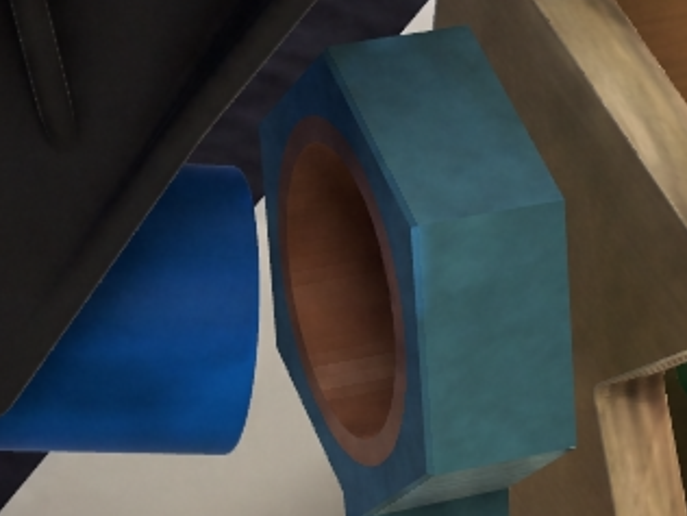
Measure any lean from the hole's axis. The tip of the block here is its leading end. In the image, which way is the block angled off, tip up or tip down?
Tip down
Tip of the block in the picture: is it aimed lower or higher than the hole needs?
lower
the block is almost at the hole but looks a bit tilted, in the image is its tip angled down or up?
its tip is angled down.
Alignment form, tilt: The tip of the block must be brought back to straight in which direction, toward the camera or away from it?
The tip must be brought back 6° away from the camera.
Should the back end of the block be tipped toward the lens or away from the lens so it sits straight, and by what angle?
Toward the lens, 6°
